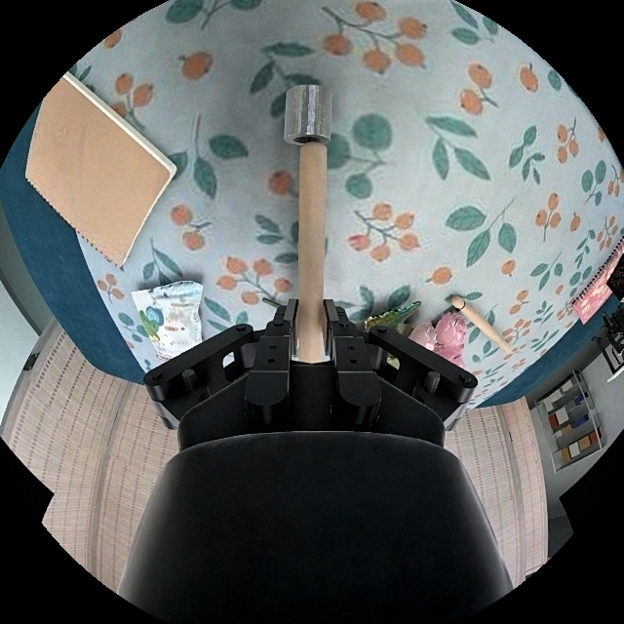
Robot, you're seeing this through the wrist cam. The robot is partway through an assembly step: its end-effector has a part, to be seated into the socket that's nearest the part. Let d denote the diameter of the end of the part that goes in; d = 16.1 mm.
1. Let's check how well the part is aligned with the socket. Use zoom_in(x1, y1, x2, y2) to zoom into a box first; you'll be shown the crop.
zoom_in(260, 130, 380, 250)
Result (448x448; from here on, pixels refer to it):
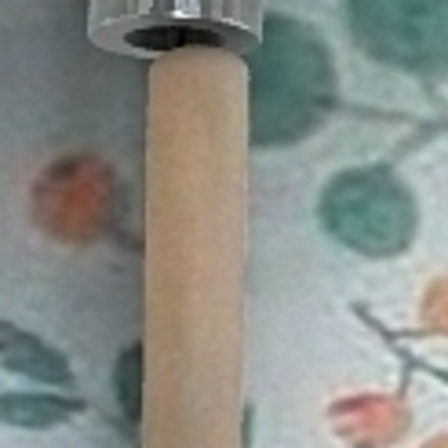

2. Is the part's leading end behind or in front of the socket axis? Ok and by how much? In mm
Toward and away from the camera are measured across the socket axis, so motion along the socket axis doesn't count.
Hard to tell from this view: probably between 6 mm in front and 4 mm behind. I'd look again from closer, or from another side.

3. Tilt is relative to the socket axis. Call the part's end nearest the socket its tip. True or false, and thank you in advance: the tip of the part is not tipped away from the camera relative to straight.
False

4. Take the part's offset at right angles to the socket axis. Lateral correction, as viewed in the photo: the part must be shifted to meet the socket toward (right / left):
Left

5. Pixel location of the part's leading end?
[199, 50]

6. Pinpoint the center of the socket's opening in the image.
[175, 39]

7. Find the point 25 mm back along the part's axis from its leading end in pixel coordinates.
[196, 191]

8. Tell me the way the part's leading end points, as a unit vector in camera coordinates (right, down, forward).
[0.02, -0.93, -0.37]

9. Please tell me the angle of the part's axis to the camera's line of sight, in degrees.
71

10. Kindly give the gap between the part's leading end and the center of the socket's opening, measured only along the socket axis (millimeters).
2

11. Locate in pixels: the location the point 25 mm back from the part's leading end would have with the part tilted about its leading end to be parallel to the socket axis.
[193, 192]

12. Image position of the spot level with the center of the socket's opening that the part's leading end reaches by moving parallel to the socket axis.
[199, 40]

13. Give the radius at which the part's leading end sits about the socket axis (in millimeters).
4
